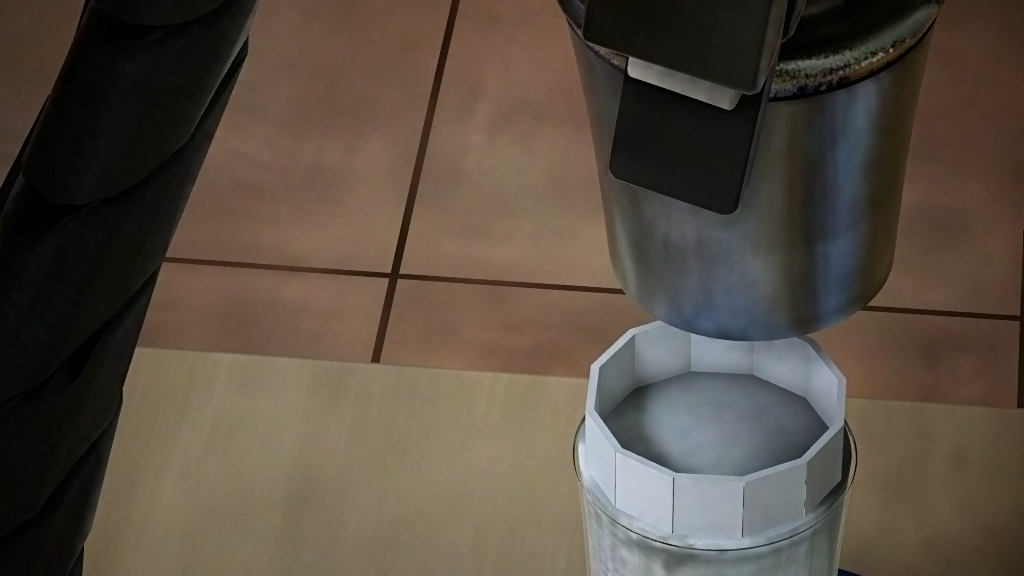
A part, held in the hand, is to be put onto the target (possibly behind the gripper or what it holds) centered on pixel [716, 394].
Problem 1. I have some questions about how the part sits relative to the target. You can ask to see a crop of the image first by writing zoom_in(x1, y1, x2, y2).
zoom_in(460, 30, 990, 560)
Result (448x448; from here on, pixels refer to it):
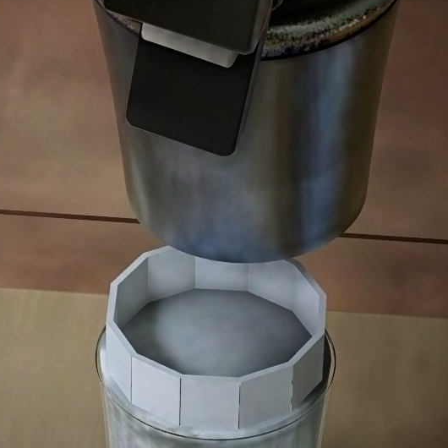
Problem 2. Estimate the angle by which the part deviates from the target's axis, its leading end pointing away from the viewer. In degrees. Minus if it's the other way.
0
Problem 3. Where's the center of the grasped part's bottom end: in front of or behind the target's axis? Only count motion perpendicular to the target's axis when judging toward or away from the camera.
Behind
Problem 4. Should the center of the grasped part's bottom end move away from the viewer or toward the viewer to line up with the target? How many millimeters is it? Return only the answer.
Toward, 23 mm
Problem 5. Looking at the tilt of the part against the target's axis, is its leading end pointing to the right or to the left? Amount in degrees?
Right, 2 degrees
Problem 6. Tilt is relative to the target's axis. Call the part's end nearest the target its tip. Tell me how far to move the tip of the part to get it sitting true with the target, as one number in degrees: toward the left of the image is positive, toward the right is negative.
2°
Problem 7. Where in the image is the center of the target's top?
(216, 308)
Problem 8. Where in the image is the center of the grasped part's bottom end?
(246, 186)
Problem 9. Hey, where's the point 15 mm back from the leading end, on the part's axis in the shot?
(246, 127)
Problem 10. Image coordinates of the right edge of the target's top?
(329, 311)
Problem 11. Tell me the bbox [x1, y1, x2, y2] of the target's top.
[106, 237, 326, 381]
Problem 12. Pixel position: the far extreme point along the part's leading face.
(248, 112)
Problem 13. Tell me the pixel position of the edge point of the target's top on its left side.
(104, 304)
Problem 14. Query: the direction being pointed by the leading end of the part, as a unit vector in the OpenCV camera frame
[0.04, 0.77, 0.63]
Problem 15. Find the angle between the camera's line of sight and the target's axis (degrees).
49 degrees
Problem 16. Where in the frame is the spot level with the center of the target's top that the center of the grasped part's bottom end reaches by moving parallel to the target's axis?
(244, 235)
